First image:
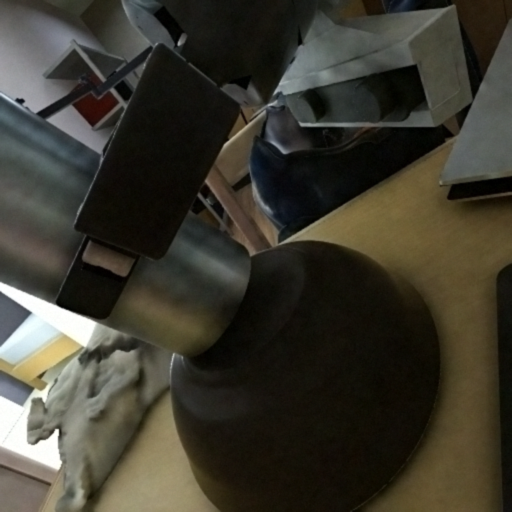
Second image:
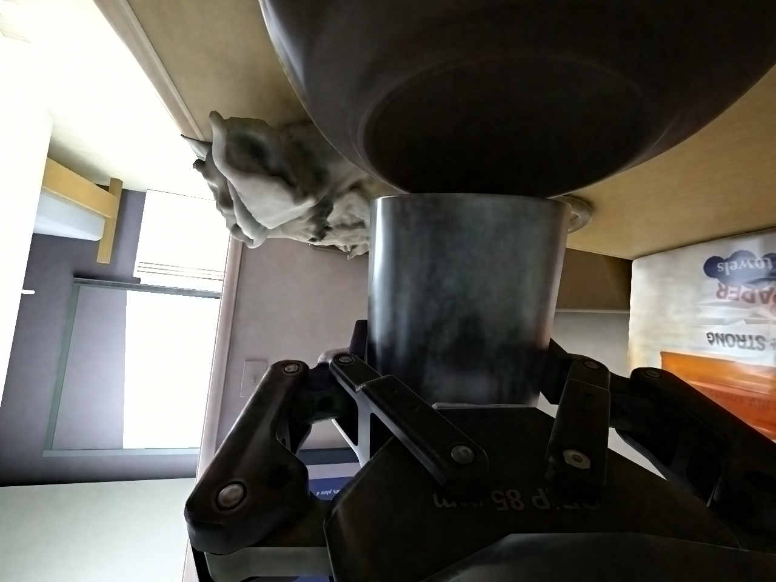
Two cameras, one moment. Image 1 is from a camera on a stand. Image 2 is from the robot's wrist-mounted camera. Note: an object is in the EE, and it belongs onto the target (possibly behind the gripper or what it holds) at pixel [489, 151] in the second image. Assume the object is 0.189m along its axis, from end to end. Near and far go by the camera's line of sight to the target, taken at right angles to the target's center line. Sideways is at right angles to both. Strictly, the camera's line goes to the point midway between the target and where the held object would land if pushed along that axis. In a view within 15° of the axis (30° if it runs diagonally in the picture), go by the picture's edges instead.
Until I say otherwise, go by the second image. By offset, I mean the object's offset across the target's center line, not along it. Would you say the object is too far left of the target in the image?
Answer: Yes
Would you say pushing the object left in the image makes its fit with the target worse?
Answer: Yes
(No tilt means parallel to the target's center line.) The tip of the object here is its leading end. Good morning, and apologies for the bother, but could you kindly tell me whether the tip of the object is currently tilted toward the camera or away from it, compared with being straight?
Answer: Toward
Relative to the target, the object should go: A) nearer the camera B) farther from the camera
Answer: A
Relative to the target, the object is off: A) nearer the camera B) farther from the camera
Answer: B
